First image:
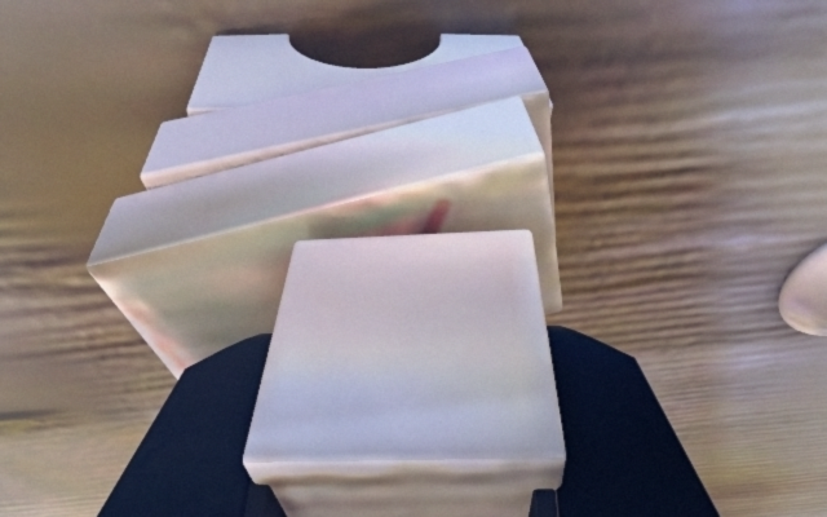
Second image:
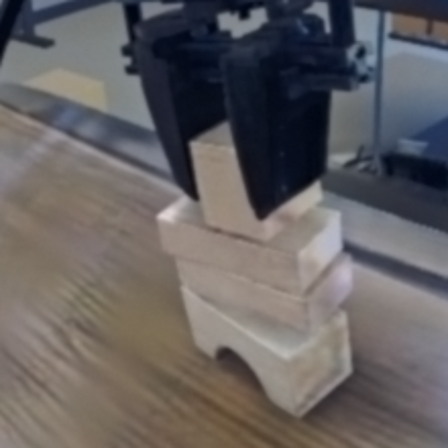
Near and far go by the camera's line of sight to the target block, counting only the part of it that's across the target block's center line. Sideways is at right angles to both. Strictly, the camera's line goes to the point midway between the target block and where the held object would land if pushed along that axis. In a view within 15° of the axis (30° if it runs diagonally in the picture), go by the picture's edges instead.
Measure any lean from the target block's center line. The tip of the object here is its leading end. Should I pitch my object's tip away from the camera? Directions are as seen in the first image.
Yes.
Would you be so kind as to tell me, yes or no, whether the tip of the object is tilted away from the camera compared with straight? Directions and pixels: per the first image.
No
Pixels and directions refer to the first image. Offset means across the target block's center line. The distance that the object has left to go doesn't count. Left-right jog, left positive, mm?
10 mm
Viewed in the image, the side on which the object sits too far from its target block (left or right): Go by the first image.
Right
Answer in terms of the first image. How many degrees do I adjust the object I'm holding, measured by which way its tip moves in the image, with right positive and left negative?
-7°
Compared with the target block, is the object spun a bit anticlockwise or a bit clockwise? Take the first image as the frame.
clockwise
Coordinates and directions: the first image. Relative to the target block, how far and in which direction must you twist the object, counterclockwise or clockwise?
Twist it 8° counterclockwise.
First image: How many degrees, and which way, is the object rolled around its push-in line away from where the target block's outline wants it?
8° clockwise.
